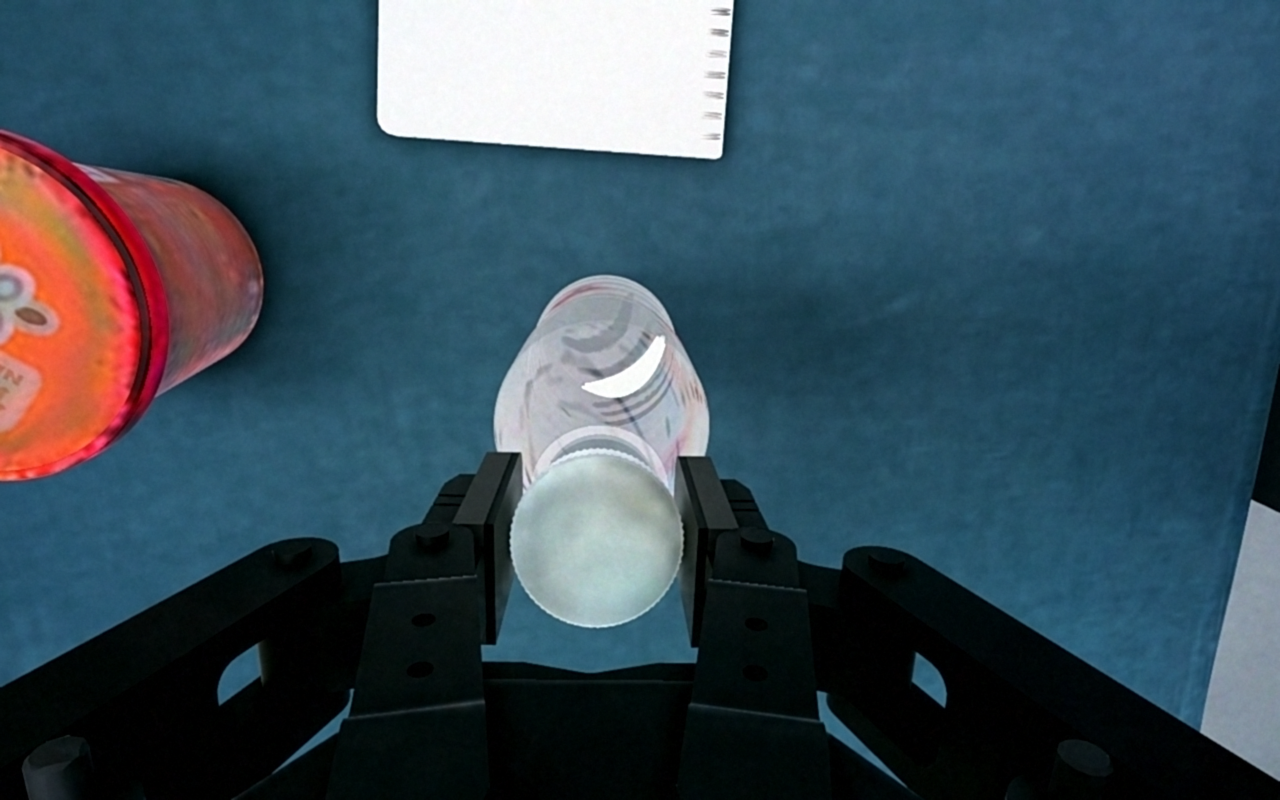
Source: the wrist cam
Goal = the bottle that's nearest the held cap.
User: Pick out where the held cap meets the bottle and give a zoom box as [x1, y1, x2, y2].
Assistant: [430, 400, 720, 690]
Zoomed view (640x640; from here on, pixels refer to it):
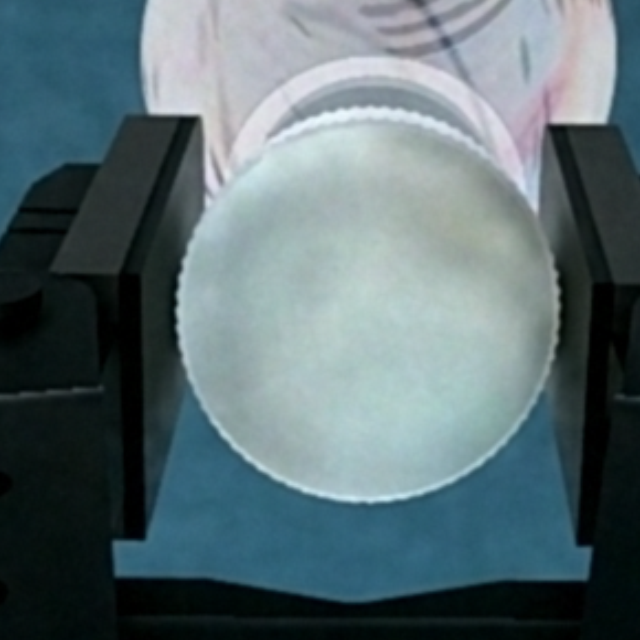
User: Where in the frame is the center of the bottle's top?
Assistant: (374, 203)
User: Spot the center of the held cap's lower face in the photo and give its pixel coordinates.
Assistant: (370, 281)
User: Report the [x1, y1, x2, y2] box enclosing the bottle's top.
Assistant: [222, 58, 525, 341]
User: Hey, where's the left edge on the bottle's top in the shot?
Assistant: (220, 198)
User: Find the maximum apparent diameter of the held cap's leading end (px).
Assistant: 353
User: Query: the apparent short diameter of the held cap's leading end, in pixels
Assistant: 347
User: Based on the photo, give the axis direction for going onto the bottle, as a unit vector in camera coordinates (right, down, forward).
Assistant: [-0.04, -0.26, 0.97]
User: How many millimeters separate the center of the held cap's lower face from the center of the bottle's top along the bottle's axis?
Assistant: 20.0 mm
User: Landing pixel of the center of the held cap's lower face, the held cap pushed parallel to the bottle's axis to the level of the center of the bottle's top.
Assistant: (373, 201)
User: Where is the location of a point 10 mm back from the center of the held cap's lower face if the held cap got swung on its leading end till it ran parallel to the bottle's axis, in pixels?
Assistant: (368, 328)
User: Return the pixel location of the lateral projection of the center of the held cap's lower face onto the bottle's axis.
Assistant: (371, 283)
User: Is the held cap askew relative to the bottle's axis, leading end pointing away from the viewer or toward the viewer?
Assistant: Away
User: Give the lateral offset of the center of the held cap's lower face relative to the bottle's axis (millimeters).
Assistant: 0.2
